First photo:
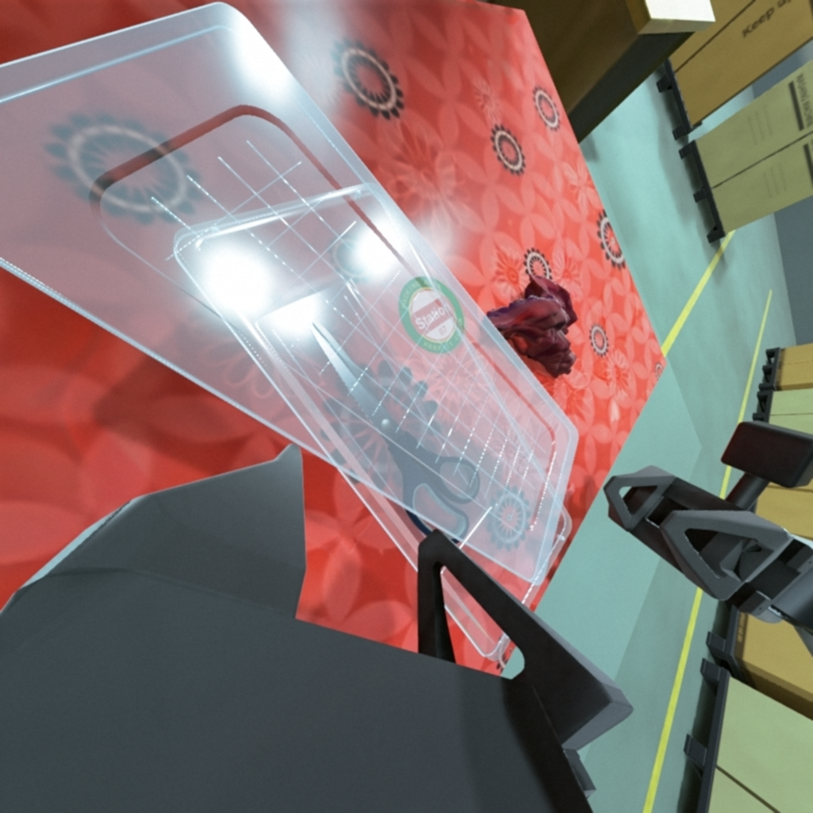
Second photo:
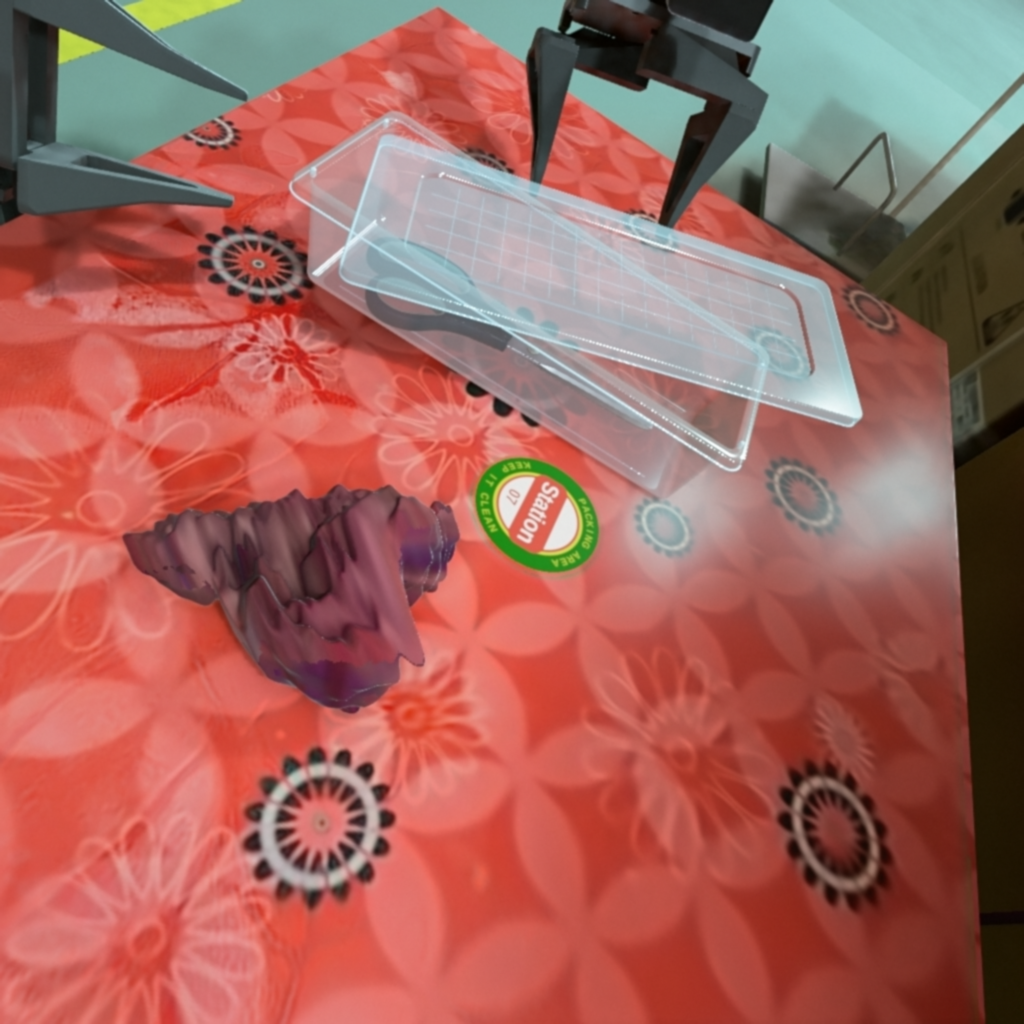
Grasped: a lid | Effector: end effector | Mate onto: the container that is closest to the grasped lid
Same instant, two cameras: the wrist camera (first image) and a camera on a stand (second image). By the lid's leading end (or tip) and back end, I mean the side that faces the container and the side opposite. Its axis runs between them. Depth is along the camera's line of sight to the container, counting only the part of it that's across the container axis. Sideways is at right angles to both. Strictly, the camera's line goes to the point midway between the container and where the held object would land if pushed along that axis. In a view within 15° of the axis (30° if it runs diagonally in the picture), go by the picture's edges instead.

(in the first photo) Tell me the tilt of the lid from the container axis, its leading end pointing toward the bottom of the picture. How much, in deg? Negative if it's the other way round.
-2

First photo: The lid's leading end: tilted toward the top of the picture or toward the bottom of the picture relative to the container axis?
up

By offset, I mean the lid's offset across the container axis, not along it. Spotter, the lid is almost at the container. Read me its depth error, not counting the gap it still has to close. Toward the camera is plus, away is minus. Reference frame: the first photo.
+14.3 mm

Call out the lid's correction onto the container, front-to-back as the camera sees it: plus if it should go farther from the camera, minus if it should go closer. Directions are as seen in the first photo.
+14.3 mm

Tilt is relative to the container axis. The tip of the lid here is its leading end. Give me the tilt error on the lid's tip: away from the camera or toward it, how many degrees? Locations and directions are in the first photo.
Toward the camera, 5°

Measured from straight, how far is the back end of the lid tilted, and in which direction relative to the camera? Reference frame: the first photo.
5°, away from the camera

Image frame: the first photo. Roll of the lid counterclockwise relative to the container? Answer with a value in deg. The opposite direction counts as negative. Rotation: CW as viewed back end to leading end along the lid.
20

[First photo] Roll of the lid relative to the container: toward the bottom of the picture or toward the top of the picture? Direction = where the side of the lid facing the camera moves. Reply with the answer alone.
down
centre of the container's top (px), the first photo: [438, 427]
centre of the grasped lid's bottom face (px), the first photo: [422, 378]
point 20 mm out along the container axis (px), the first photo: [459, 426]
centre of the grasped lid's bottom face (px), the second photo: [617, 285]
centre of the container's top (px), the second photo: [557, 275]
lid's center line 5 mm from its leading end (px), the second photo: [621, 278]
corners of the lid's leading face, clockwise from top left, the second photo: [380, 141], [821, 289], [857, 430], [335, 280]
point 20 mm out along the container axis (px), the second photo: [572, 246]
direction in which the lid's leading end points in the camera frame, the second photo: [-0.29, 0.49, 0.82]
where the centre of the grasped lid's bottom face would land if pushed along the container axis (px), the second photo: [605, 305]
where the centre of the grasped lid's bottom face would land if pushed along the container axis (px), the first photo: [408, 383]

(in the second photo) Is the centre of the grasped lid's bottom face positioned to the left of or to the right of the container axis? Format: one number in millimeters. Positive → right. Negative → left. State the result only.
32.1
